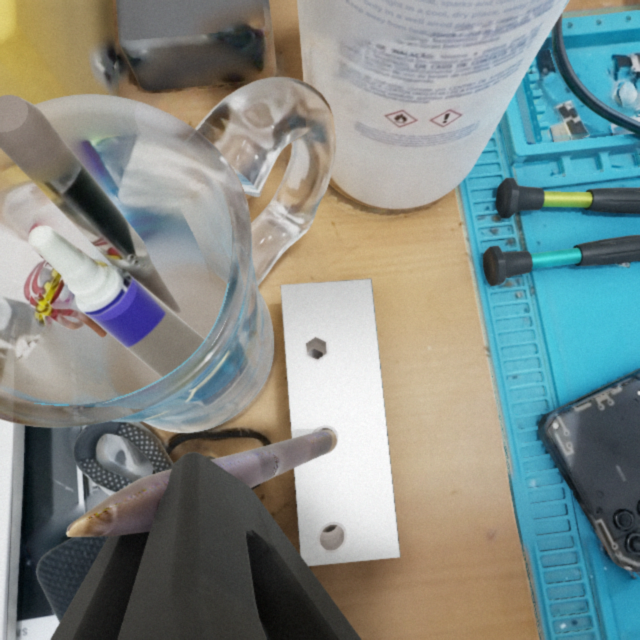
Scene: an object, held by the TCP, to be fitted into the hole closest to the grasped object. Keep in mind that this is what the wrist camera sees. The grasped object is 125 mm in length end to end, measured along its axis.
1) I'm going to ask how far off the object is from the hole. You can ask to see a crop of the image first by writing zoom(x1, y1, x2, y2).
zoom(280, 390, 380, 490)
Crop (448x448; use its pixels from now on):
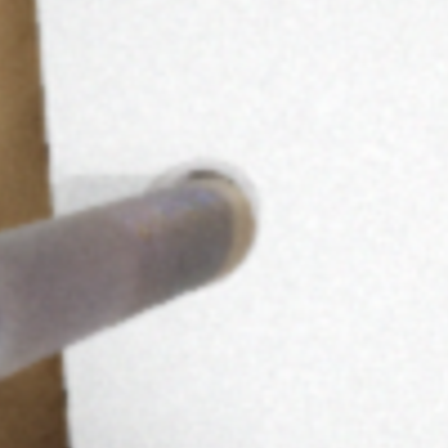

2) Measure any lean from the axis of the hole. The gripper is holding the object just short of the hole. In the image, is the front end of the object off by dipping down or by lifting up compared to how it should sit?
up

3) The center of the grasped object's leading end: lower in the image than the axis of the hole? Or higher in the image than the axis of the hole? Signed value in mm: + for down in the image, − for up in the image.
0

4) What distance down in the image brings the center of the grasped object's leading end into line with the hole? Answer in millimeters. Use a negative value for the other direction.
0

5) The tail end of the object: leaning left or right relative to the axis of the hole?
Left

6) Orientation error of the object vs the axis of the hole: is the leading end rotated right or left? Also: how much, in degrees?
Right, 15°

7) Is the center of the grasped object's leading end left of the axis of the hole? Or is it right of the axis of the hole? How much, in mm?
0 mm
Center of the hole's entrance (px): [197, 224]
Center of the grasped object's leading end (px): [209, 229]
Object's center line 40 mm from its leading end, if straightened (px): [240, 252]
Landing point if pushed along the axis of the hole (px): [199, 222]
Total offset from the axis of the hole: 0 mm
